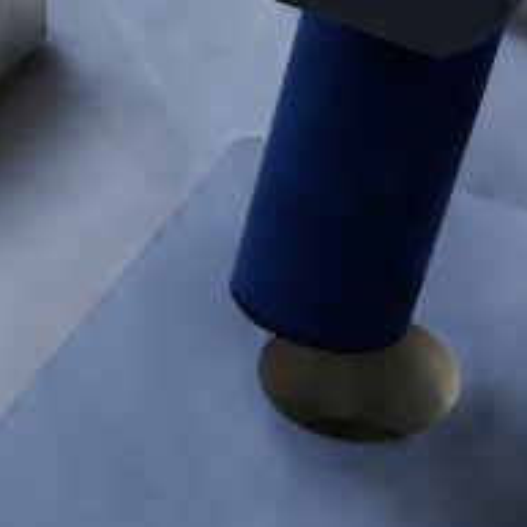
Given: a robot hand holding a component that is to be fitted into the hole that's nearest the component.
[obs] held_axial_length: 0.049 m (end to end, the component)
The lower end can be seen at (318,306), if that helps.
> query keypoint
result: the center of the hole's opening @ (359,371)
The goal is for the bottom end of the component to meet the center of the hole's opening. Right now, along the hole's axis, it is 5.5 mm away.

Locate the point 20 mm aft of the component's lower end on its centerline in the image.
(381,95)

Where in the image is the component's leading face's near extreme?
(314,354)

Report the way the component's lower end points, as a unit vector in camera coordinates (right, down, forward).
[-0.30, 0.88, 0.37]

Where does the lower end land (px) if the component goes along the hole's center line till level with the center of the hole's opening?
(313,355)

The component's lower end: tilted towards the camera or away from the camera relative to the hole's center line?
towards

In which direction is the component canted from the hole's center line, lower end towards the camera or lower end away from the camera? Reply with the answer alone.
towards

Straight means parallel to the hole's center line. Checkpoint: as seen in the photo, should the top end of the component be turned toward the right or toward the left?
left

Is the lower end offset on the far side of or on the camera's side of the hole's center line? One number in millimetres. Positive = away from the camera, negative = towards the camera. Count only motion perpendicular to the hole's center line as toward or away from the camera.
+1.4

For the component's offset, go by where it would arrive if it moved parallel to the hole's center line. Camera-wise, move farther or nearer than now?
Nearer

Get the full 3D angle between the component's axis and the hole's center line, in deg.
13°

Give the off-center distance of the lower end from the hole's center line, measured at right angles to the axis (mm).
4.4 mm
